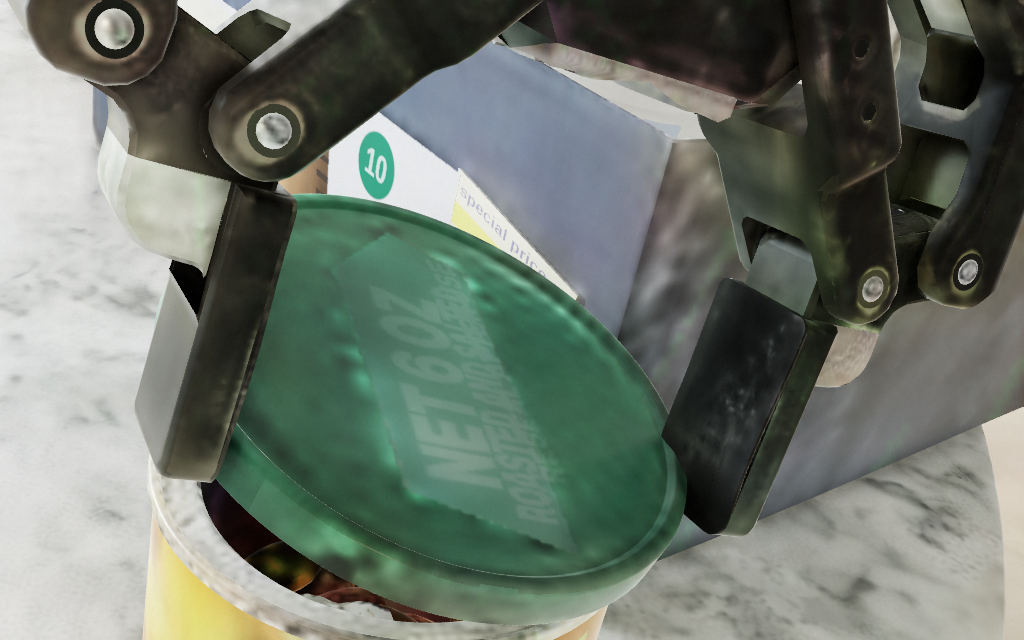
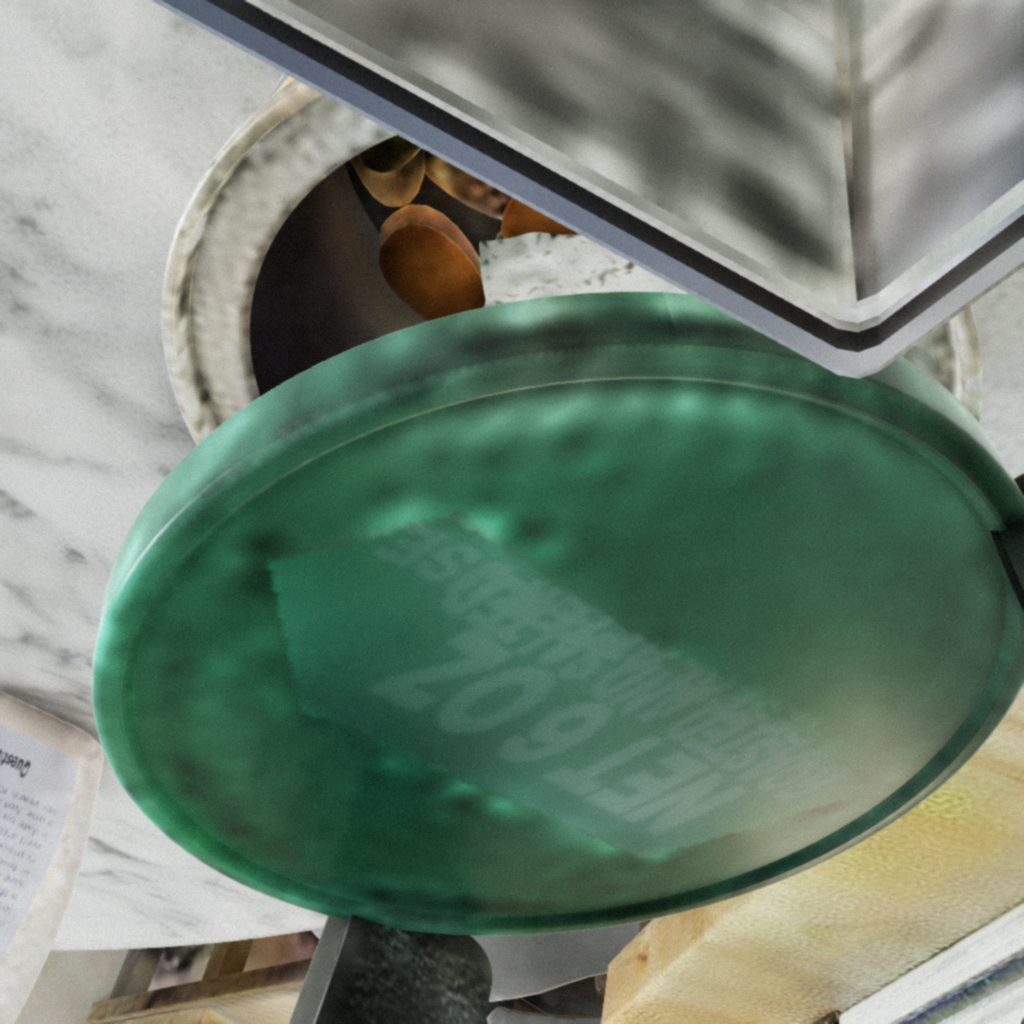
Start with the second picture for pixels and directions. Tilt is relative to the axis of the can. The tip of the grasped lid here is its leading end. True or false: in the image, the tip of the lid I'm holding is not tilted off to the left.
False
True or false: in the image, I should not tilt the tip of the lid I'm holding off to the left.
True
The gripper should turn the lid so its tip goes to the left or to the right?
So the tip goes to the right.
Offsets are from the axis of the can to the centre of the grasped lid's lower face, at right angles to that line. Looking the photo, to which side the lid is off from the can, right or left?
Right
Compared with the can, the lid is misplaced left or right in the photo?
Right
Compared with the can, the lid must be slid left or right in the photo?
Left
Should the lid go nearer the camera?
Yes
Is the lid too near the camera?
No
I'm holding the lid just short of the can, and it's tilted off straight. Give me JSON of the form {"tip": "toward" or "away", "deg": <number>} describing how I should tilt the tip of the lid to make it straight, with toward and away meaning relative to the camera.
{"tip": "toward", "deg": 3}
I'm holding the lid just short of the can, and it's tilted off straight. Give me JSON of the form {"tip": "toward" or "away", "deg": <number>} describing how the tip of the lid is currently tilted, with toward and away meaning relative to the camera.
{"tip": "away", "deg": 3}
